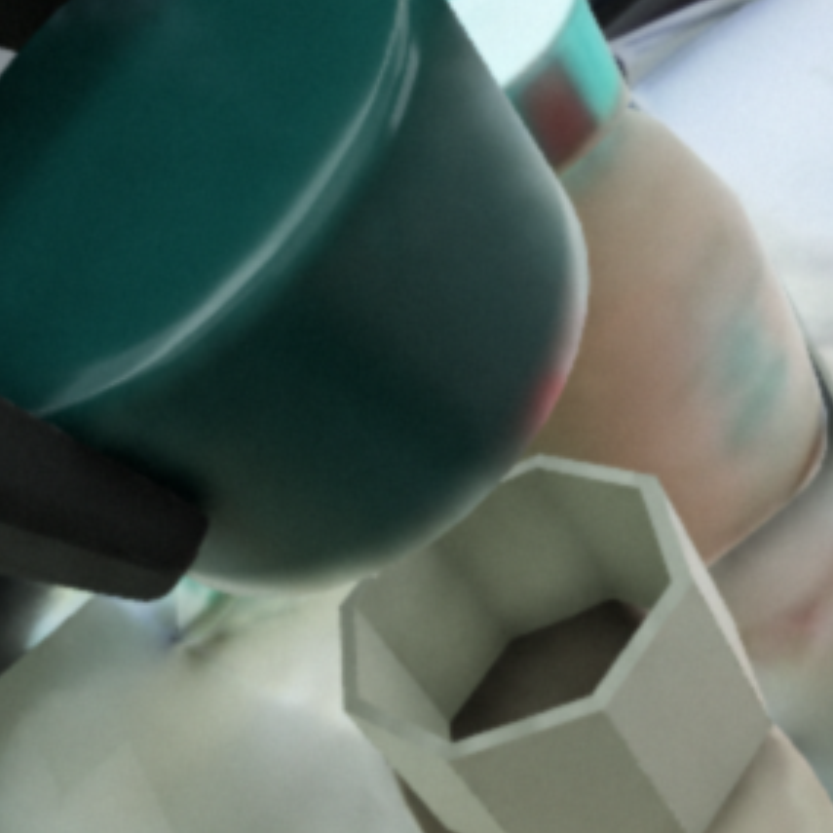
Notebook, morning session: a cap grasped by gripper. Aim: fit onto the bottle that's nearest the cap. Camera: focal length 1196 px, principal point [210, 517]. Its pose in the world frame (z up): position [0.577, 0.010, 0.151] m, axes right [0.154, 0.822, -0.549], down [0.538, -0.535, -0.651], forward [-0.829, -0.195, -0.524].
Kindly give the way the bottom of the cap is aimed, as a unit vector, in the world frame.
[-0.26, 0.12, -0.96]

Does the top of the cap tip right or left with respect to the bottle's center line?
left

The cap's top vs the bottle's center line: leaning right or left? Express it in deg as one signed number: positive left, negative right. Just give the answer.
7

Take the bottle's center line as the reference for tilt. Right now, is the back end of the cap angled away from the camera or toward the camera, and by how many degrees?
Toward the camera, 15 degrees

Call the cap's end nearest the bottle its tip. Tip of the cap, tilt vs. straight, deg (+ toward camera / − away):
-15°

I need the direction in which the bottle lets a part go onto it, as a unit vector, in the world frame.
[0.00, 0.00, -1.00]
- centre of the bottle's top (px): [497, 593]
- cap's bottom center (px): [326, 350]
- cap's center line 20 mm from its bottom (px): [140, 163]
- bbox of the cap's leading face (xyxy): [119, 131, 588, 597]
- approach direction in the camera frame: [0.55, 0.65, 0.52]
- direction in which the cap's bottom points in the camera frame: [0.58, 0.42, 0.70]
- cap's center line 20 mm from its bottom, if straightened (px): [155, 101]
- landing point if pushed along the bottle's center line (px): [493, 593]
